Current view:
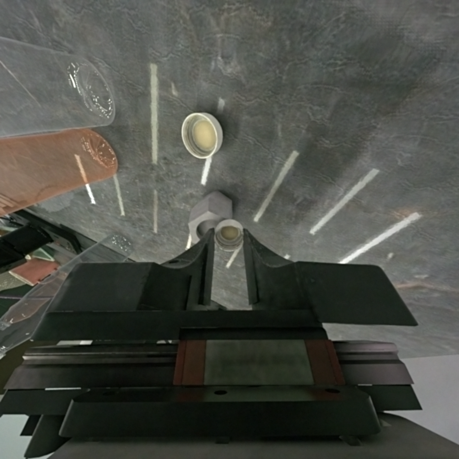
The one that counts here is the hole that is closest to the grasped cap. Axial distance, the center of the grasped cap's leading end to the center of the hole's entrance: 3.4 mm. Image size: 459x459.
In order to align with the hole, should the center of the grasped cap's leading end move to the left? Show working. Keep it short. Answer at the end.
Leading end at [229, 231], hole at [210, 231]
Gap along the axis ≈ 3.4 mm
Pushed straight in, it lands at [229, 229]
Its miss has a component of 18.6 px to the right
Scale that way ≈ 0.95 px/mm
Offset = 18.6 / 0.95 = 19.6 mm
=> yes

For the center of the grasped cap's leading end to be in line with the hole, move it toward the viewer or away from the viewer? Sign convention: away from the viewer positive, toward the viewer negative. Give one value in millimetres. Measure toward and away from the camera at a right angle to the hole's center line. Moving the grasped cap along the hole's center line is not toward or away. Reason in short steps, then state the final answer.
Leading end at [229, 231], hole at [210, 231]
Gap along the axis ≈ 3.4 mm
Pushed straight in, it lands at [229, 229]
Its miss has a component of 0.3 px toward the viewer
Scale that way ≈ 0.79 px/mm
Offset = 0.3 / 0.79 = 0.4 mm
=> +0.4

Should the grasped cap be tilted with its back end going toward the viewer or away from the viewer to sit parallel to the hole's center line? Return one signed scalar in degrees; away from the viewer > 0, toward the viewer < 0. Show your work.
If it were straight, the grasped cap would be seen about 34° from end-on
It's seen about 29° from end-on
Its back end leans 34 - 29 = 5° toward the viewer, so its leading end points away from the viewer
=> +5
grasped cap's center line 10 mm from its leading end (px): [229, 236]
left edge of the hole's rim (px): [196, 233]
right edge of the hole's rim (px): [225, 230]
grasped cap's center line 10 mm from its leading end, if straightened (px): [230, 237]
